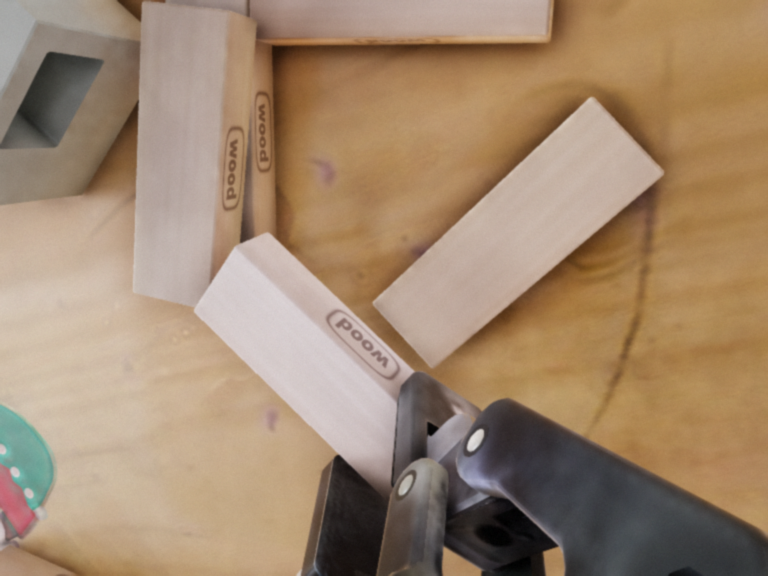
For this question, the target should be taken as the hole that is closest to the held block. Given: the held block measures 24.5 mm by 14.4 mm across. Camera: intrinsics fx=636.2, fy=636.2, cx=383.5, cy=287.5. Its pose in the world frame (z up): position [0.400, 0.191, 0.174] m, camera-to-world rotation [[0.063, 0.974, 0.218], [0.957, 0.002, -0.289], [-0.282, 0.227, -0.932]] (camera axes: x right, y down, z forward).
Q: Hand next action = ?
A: Roll the held block 9° clockwise, as seen from its tail end. Then slide it straight in.

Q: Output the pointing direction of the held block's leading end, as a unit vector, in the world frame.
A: [-0.69, -0.72, -0.03]

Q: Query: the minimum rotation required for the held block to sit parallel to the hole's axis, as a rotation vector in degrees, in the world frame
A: [-1, 1, 0]

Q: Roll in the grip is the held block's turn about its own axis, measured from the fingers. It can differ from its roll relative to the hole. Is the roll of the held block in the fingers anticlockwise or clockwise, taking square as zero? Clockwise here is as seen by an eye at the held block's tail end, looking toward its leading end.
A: anticlockwise
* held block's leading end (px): [230, 270]
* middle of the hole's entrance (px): [52, 103]
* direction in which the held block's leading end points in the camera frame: [-0.72, -0.68, 0.08]
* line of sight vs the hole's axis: 57°
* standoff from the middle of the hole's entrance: 64 mm
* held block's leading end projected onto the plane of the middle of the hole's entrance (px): [52, 105]
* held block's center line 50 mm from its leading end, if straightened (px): [374, 405]
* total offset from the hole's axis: 1 mm
